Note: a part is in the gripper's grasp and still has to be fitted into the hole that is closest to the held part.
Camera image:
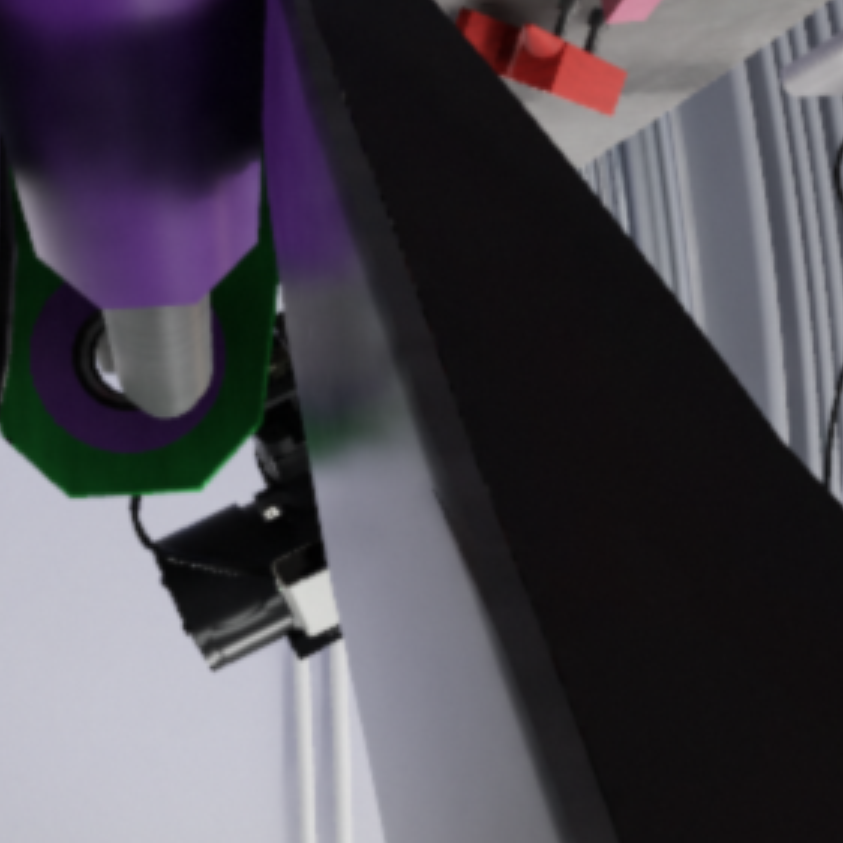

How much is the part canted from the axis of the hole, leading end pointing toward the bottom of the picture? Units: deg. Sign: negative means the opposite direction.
+23
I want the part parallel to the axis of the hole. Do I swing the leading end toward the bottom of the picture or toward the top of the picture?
up
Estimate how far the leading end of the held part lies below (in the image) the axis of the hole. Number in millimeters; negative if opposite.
+2.8
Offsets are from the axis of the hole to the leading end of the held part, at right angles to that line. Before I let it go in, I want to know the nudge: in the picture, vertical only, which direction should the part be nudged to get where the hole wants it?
Up
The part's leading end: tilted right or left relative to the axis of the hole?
right
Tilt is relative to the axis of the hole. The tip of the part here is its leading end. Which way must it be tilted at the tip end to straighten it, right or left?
left
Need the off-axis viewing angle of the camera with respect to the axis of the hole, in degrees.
2
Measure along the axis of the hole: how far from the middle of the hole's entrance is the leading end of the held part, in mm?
Unclear from nearly end-on: about 0 to 9 mm. A side view would help.
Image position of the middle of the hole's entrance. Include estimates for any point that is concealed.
(128, 356)
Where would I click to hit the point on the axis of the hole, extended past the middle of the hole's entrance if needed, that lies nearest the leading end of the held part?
(126, 355)
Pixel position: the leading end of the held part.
(166, 387)
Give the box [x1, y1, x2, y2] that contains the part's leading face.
[128, 353, 204, 422]
